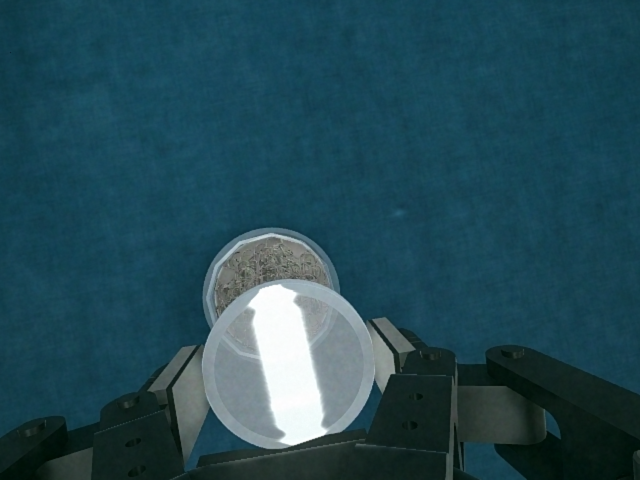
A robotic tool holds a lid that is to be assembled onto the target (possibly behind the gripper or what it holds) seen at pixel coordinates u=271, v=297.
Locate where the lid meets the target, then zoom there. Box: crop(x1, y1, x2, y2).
crop(120, 120, 480, 480)
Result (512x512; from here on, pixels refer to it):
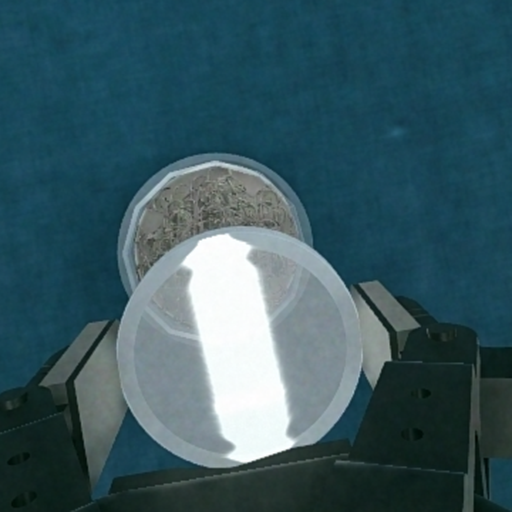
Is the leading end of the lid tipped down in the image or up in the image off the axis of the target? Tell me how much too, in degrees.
Up, 6°
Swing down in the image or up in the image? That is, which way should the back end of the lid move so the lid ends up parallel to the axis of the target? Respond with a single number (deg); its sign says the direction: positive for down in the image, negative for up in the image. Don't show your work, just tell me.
-6
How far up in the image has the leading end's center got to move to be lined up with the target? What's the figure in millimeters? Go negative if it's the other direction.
20.4
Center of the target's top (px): (215, 252)
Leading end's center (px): (241, 342)
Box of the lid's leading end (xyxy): [122, 226, 356, 454]
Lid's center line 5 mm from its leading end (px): (242, 350)
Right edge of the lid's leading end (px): (357, 339)
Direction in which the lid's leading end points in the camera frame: [-0.09, -0.08, 0.99]
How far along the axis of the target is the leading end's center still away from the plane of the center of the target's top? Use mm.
Unclear from nearly end-on: probably 10 to 27 mm. A look from the side would help.
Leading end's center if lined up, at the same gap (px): (211, 262)
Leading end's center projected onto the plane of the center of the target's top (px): (242, 321)
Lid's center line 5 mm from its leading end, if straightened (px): (241, 348)
